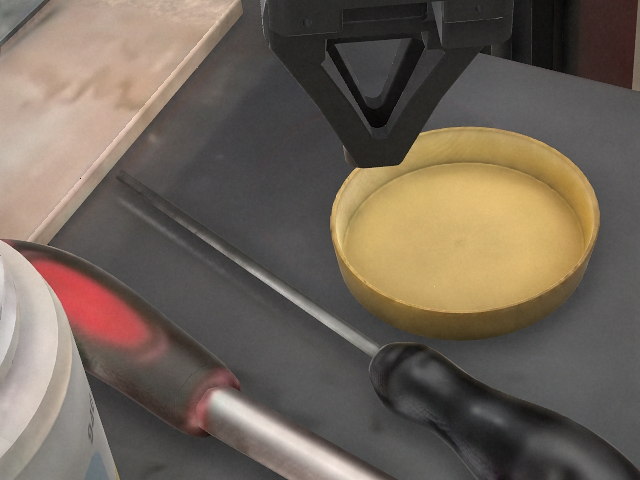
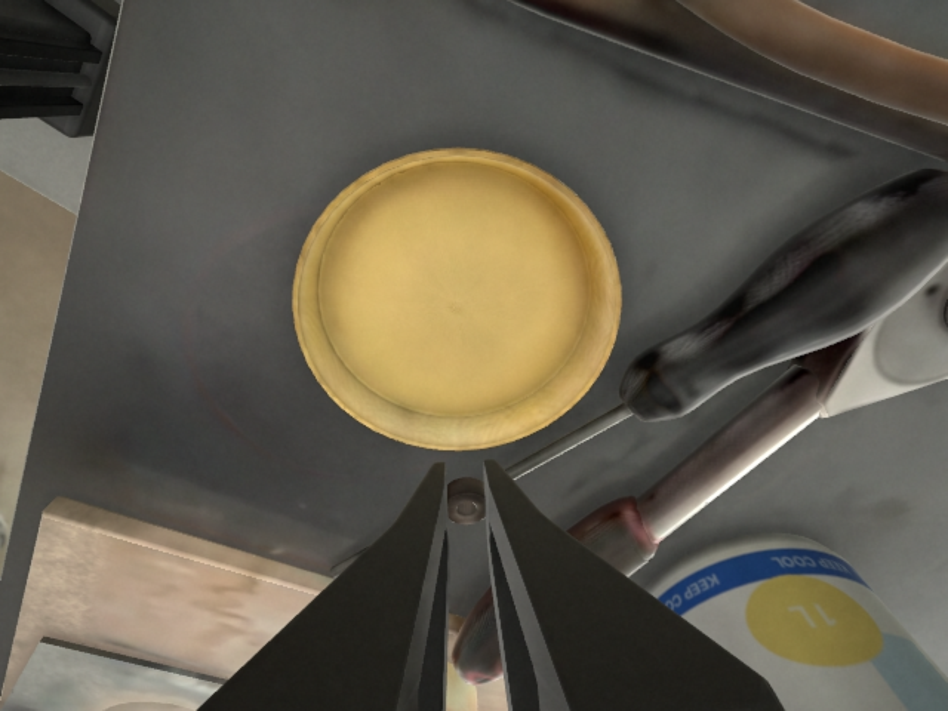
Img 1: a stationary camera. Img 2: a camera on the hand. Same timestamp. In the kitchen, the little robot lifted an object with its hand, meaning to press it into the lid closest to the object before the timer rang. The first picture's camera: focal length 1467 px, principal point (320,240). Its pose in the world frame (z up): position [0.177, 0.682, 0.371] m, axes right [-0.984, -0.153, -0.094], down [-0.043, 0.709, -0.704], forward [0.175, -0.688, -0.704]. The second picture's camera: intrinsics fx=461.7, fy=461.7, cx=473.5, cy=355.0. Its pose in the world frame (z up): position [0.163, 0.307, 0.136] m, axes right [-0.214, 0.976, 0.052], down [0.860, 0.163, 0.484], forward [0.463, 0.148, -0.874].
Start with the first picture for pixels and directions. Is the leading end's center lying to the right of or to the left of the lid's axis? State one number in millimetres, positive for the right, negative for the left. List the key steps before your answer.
Leading end at (362,157), lid at (463,214)
Gap along the axis ≈ 31.3 mm
Pushed straight in, it lands at (369,224)
Its miss has a component of 94.5 px to the left
Scale that way ≈ 2.91 px/mm
Offset = 94.5 / 2.91 = 32.5 mm
Answer: -32.5
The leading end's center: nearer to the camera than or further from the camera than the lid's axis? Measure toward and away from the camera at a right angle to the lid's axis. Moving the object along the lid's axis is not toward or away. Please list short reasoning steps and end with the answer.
The first picture: leading end at (362,157), lid at (463,214)
The second picture: leading end at (465,491), lid at (460,325)
Let g be the gap along the axis, d the offset away from the first picture's camera, and s the offset to the right in the first picture
s ≈ -32.4 mm
In the first picture it looks 19.9 mm out along the axis: 0.72 g + 0.7 d + 0.03 s = 19.9
In the second picture it looks -1.1 mm across the axis (right is positive): -1.0 d + 0.1 s = -1.1
Solving: g = 31.1 mm, d = -2.1 mm
Answer: Nearer
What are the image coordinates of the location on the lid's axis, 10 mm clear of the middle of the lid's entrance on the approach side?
(462,192)
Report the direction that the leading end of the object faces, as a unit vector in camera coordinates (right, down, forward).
[0.13, 0.70, 0.71]
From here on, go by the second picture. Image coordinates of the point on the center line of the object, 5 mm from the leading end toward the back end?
(466,507)
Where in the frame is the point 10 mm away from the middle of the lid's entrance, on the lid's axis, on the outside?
(461,342)
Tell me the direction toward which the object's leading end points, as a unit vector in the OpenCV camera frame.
[-0.06, -0.51, 0.86]
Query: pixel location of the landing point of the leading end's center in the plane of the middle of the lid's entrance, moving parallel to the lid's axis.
(462,418)
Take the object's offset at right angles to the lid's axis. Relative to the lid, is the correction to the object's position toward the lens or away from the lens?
Toward the lens
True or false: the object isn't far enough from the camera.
False
